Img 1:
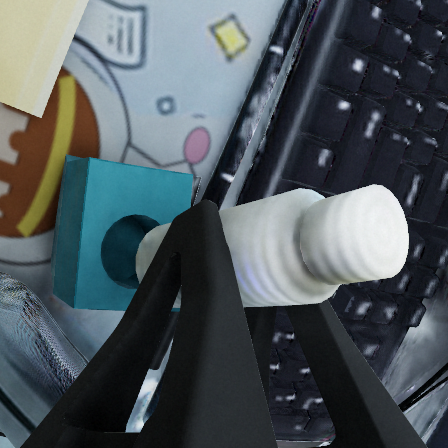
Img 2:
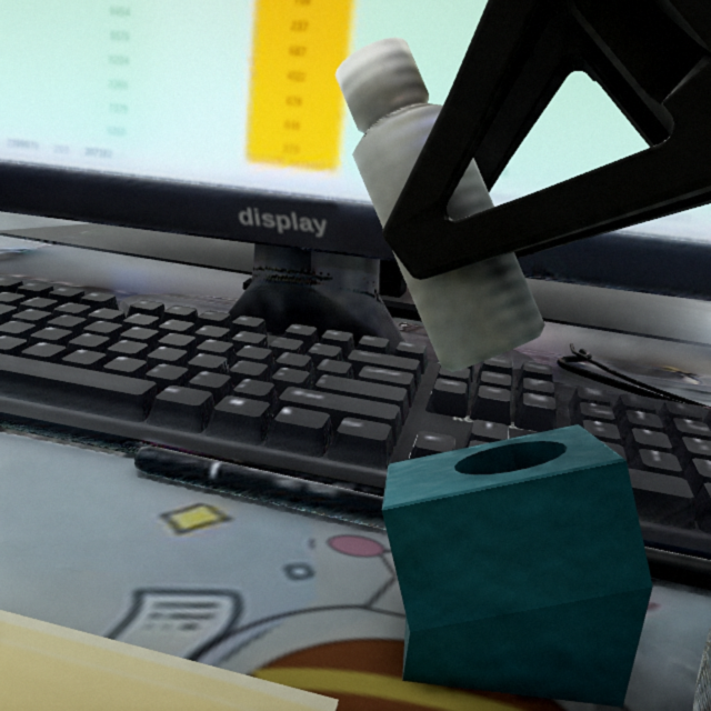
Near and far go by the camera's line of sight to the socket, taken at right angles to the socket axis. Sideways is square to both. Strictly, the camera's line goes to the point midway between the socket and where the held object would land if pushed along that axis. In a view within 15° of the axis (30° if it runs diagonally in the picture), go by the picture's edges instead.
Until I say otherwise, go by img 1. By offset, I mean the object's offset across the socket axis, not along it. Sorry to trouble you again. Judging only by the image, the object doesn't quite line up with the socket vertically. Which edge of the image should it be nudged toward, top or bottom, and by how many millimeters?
Top, 1.9 mm
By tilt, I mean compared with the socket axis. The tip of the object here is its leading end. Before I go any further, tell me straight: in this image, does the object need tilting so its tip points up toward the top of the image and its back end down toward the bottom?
Yes
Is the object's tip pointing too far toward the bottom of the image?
Yes
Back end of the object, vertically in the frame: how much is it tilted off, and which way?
10.7°, up
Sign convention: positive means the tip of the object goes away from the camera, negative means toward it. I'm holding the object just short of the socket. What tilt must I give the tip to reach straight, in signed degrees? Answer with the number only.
2.7
